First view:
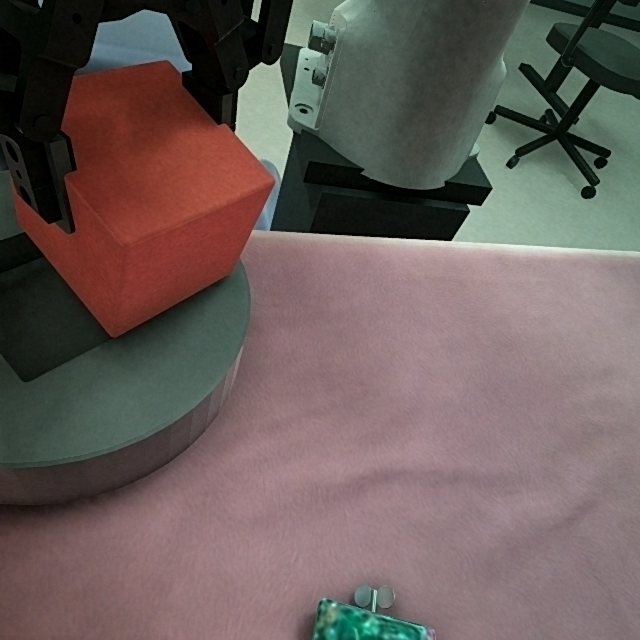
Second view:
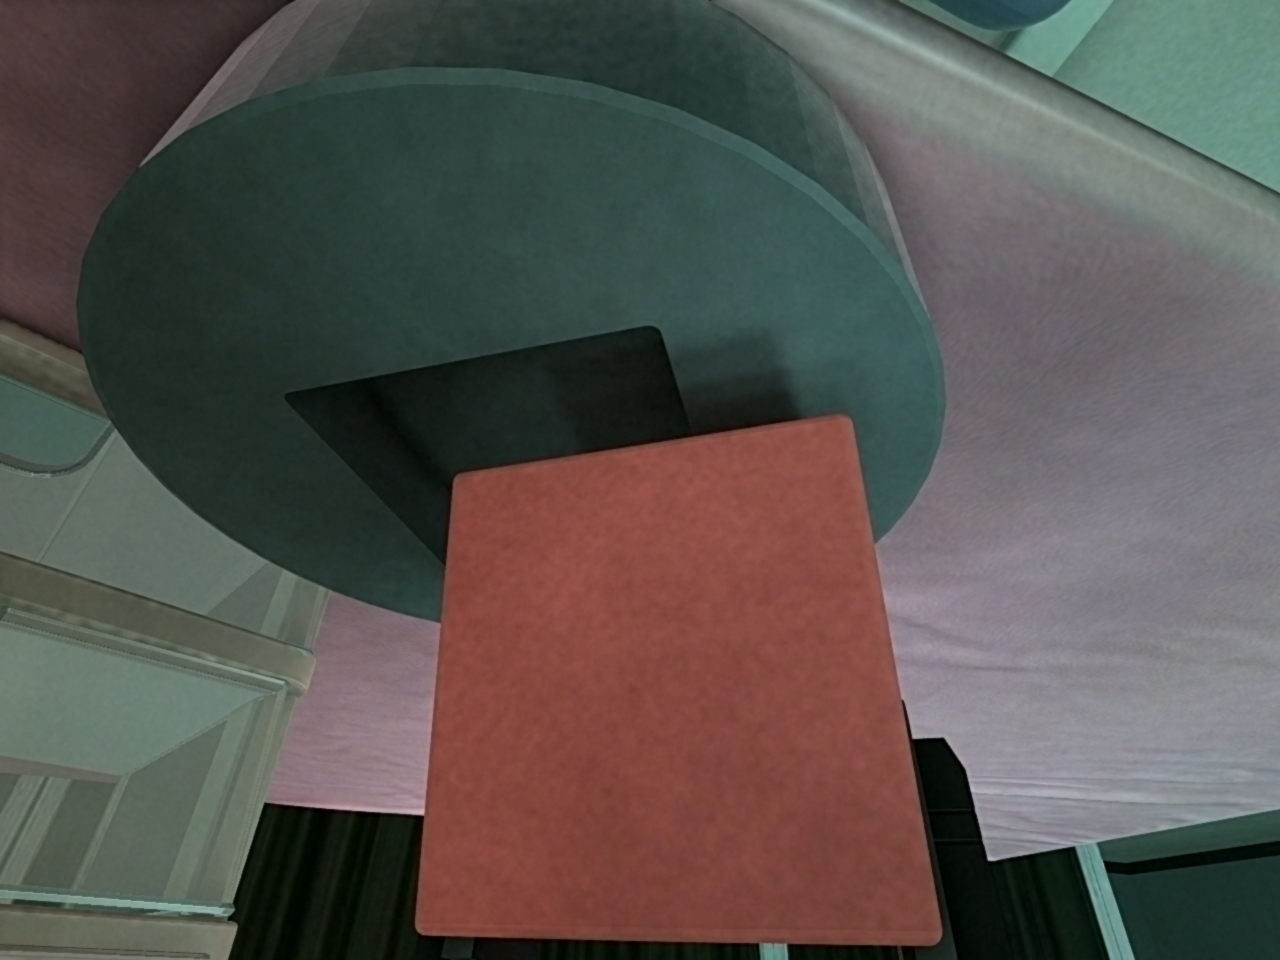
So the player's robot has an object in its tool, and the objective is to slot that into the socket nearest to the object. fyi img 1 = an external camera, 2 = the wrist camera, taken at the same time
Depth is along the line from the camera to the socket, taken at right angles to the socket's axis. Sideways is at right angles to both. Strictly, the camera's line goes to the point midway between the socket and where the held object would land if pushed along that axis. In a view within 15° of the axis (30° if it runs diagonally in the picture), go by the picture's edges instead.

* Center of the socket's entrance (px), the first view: (63, 283)
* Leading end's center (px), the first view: (132, 249)
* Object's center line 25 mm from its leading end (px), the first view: (137, 217)
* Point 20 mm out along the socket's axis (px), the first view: (57, 252)
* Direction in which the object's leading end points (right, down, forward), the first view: [-0.40, 0.45, 0.80]
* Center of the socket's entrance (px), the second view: (534, 482)
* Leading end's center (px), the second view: (682, 515)
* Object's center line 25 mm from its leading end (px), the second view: (689, 634)
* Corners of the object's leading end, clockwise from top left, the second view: (448, 471), (850, 407), (853, 547), (585, 577)
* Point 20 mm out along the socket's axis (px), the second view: (523, 561)
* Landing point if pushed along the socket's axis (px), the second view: (681, 477)
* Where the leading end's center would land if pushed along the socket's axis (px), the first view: (133, 263)

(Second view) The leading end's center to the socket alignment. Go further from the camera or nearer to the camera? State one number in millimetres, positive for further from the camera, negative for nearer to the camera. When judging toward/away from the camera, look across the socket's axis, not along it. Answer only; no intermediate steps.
5.1

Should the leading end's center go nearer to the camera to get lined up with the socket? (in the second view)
No

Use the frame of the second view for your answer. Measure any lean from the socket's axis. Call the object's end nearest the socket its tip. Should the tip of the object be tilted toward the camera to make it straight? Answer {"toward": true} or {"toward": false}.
{"toward": false}

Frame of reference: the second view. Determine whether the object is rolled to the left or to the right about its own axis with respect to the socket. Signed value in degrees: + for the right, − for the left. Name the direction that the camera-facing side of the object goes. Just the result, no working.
-1

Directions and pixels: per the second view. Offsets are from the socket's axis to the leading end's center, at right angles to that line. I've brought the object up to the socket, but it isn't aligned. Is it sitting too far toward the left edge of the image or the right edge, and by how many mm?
The right edge, 32.4 mm

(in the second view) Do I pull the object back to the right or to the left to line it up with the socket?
left

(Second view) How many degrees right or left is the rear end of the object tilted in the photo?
4° right.

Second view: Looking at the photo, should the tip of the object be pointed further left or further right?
It should be pointed further right.

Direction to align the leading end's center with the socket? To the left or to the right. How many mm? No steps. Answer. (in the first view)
Left, 31.3 mm

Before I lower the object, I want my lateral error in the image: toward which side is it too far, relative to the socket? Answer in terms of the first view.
The right.
